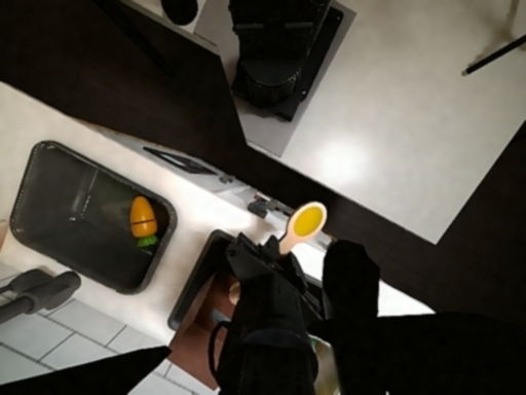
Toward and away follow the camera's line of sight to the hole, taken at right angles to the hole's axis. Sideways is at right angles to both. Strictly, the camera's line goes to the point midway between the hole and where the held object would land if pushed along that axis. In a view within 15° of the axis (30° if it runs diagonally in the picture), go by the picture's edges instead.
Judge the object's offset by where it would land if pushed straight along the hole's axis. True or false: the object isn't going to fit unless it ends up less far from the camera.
True
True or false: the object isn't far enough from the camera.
False
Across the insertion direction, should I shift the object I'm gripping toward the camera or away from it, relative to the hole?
I should shift it toward the camera.
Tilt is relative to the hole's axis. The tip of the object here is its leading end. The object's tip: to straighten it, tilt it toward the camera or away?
Away, by 5°.
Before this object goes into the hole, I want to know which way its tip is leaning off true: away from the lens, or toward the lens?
Toward the lens
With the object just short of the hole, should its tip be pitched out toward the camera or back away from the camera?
Back away from the camera
